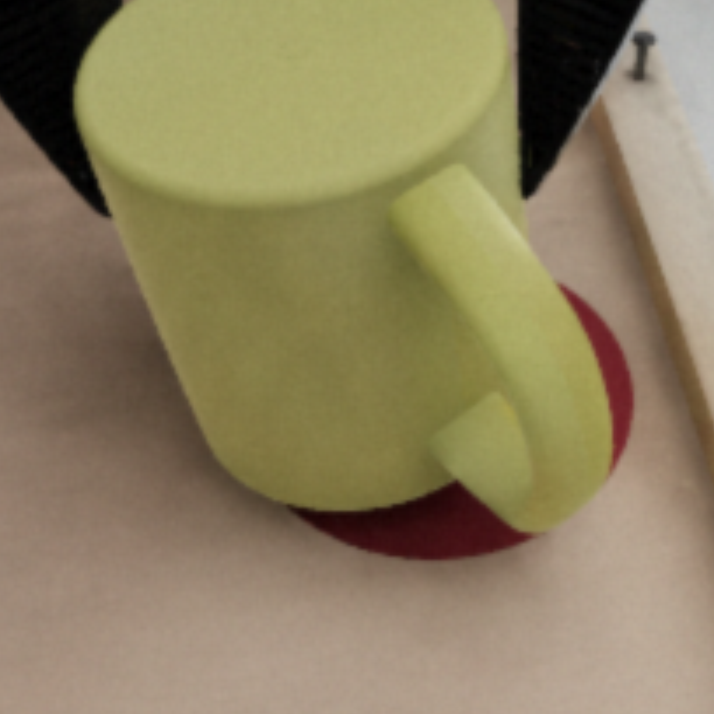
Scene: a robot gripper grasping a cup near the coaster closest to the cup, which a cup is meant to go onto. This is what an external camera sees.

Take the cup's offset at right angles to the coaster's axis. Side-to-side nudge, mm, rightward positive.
17 mm

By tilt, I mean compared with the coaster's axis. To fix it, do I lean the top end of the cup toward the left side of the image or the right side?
Right side

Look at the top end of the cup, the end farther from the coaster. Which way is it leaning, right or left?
Left

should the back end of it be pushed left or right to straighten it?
right
